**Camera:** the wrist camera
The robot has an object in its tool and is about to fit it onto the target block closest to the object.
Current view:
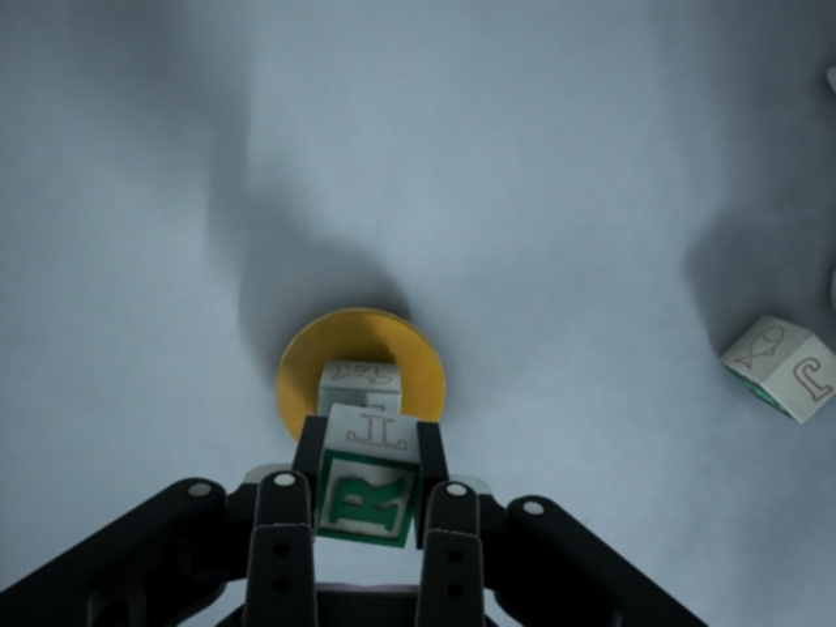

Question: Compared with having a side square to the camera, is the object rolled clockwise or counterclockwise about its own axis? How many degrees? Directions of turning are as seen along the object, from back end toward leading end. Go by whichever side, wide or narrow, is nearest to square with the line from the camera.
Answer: clockwise, 8 deg
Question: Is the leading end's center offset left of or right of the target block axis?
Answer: right
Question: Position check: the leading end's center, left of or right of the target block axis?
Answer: right
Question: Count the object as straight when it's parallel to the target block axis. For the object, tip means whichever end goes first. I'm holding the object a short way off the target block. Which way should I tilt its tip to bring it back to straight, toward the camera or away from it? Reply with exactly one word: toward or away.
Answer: away
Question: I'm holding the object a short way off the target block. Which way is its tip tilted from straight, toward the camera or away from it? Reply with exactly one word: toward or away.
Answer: toward
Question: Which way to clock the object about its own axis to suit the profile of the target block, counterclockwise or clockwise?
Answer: counterclockwise
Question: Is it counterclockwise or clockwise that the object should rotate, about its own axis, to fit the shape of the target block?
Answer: counterclockwise
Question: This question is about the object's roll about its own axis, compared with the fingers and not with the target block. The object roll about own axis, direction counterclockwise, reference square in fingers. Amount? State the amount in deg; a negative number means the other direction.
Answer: -7
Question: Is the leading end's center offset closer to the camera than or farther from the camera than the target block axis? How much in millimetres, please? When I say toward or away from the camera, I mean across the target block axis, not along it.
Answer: 0 mm
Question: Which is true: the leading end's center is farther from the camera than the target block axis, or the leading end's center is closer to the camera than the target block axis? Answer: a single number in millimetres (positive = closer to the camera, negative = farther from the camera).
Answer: 0
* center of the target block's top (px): (357, 427)
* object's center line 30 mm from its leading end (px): (366, 500)
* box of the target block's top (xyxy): [314, 386, 402, 466]
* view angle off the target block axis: 26 deg
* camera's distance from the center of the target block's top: 21.0 cm
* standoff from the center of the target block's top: 14 mm
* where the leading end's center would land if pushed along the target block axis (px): (369, 429)
